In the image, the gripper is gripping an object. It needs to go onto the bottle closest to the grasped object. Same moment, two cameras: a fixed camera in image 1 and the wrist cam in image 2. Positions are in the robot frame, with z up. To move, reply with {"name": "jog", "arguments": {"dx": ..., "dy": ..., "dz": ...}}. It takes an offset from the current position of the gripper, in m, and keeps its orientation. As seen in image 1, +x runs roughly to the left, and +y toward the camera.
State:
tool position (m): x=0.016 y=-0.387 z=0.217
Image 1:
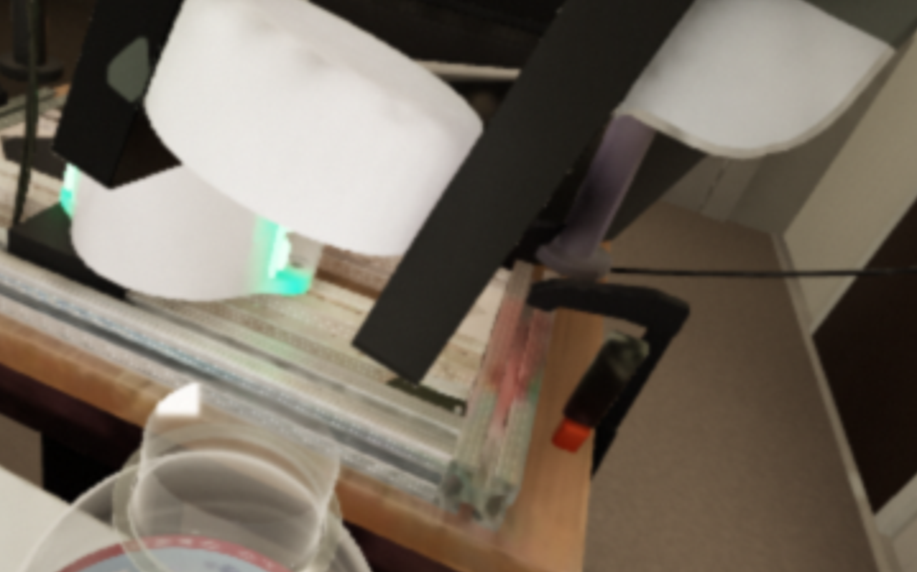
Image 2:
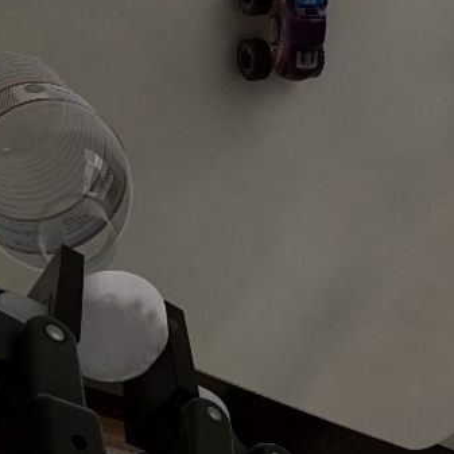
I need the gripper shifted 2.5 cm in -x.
{"name": "jog", "arguments": {"dx": -0.025, "dy": 0.000, "dz": 0.000}}
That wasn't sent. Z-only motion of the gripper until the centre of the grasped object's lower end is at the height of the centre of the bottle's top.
{"name": "jog", "arguments": {"dx": 0.000, "dy": 0.000, "dz": -0.032}}
